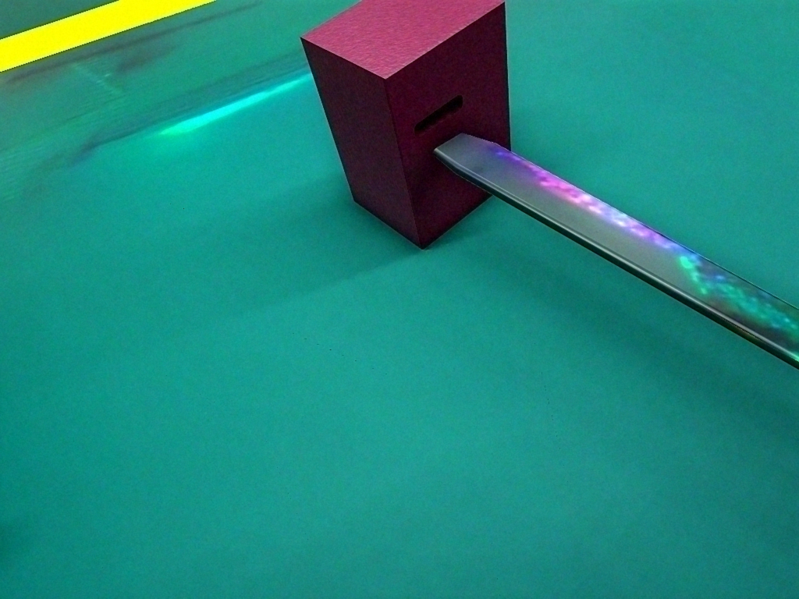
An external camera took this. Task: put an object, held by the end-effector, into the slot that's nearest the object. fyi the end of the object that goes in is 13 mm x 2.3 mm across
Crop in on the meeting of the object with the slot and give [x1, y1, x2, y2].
[370, 20, 640, 290]
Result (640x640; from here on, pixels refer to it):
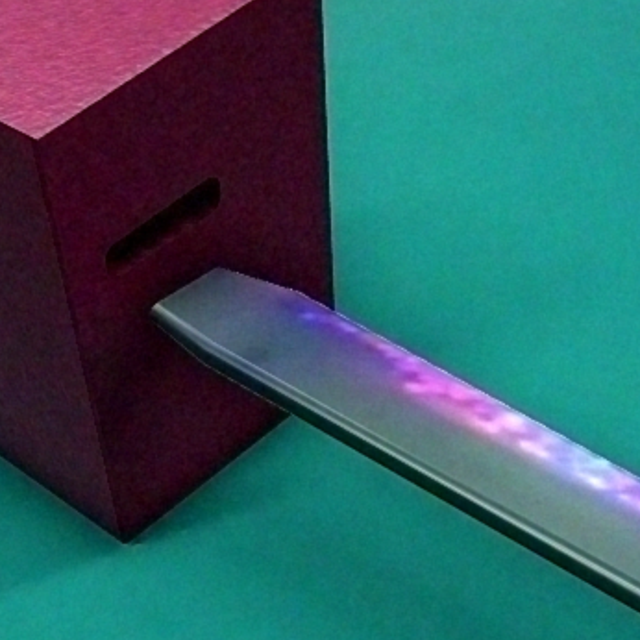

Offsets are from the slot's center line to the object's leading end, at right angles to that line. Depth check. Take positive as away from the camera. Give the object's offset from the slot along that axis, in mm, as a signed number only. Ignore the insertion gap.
+4

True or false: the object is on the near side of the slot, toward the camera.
False

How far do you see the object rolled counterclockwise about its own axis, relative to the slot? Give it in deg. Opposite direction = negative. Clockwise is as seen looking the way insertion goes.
-10

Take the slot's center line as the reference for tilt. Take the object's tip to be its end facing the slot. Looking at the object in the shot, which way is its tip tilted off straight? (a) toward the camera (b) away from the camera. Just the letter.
a

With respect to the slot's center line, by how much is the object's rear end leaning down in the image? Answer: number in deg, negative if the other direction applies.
1

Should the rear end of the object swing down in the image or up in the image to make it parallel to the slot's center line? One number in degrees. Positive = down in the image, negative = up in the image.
-1
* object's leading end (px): (186, 292)
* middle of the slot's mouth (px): (164, 227)
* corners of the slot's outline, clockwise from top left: (103, 251), (218, 171), (221, 205), (109, 284)
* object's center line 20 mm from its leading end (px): (357, 387)
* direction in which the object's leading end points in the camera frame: [-0.70, -0.54, 0.48]
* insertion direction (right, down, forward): [-0.64, -0.52, 0.56]
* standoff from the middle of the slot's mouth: 3 mm
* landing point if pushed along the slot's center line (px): (166, 281)
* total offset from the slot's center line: 6 mm
